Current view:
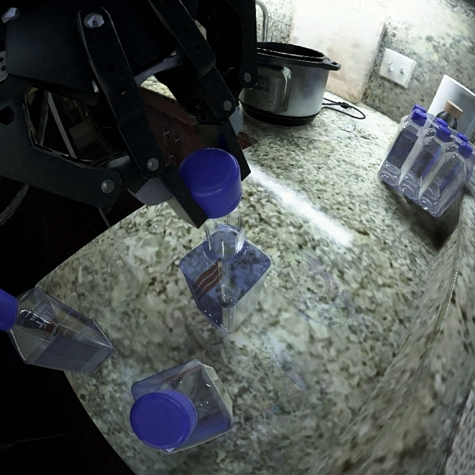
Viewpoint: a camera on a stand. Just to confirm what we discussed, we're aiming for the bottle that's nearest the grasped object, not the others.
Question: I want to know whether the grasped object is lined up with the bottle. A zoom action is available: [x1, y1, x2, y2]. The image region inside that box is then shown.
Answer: [150, 140, 280, 270]
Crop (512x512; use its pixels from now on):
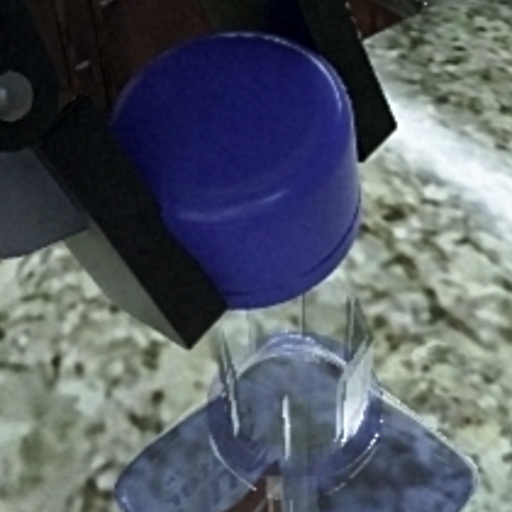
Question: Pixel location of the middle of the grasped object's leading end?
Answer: (249, 210)
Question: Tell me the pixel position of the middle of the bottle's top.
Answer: (293, 331)
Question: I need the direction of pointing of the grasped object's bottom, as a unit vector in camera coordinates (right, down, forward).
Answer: [0.06, 0.38, 0.92]
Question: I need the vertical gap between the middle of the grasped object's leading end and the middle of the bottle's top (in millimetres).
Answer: 26 mm
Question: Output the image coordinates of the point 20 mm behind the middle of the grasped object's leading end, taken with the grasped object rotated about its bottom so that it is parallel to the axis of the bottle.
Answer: (242, 100)
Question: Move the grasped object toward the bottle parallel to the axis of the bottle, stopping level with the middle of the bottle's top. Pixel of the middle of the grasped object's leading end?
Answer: (257, 322)
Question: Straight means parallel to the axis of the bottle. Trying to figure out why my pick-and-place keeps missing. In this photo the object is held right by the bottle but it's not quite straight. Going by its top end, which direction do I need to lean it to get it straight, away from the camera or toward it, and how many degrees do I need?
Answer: Away from the camera, 11°
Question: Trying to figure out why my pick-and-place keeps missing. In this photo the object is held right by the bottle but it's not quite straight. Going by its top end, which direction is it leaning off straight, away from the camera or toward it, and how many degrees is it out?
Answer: Toward the camera, 11°
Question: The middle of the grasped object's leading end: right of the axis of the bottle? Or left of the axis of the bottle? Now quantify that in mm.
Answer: Left, 6 mm
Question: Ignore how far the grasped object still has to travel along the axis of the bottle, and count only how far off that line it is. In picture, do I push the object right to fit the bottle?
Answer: Yes
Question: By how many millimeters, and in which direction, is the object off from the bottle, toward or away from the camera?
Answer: 2 mm away from the camera
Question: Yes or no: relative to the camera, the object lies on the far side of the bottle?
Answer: Yes
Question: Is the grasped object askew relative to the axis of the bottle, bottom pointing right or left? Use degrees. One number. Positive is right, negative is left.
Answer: 6
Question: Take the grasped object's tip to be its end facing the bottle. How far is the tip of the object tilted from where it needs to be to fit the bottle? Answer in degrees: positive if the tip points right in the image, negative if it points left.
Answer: +6°
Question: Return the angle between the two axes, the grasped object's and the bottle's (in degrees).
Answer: 13 deg
